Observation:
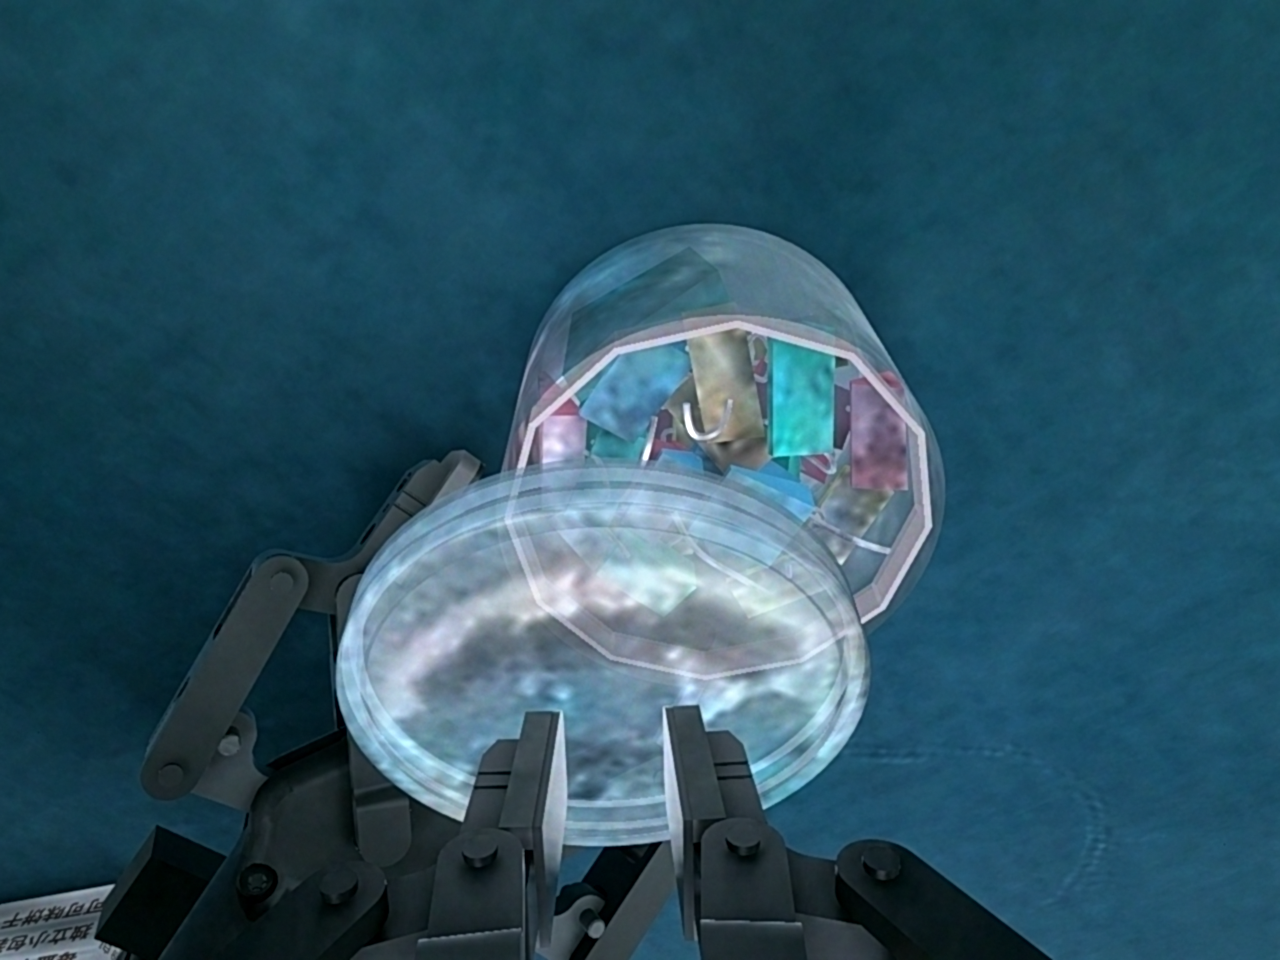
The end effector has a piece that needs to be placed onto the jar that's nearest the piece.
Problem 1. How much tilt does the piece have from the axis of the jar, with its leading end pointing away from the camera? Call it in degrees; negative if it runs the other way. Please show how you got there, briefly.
Leading end at (606, 657)
10 mm back along its center line: (606, 697)
If it were straight, that would be at (605, 693)
The difference has a component of 4.3 px farther from the camera
At about 3.74 px/mm, that's 4.3 / 3.74 = 1.1 mm
Its rear end leans asin(1.1 / 10) = 6° that way, so its leading end points closer to the camera
Answer: -6

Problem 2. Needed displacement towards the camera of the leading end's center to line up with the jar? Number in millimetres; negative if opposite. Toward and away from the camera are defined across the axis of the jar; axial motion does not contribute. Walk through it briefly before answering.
Leading end at (606, 657), jar at (719, 522)
Gap along the axis ≈ 25.9 mm
Pushed straight on, it lands at (608, 578)
Its miss has a component of 49.5 px farther from the camera
Scale that way ≈ 3.62 px/mm
Offset = 49.5 / 3.62 = 13.7 mm
Answer: 13.7

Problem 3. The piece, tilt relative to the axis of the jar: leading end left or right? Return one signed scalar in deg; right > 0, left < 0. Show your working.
Leading end at (606, 657)
10 mm back along its center line: (606, 697)
If it were straight, that would be at (605, 693)
The difference has a component of 0.9 px right
At about 5.15 px/mm, that's 0.9 / 5.15 = 0.2 mm
Its rear end leans asin(0.2 / 10) = 1° that way, so its leading end points left
Answer: -1
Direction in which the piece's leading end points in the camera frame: [-0.03, -0.62, 0.78]
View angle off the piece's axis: 50°
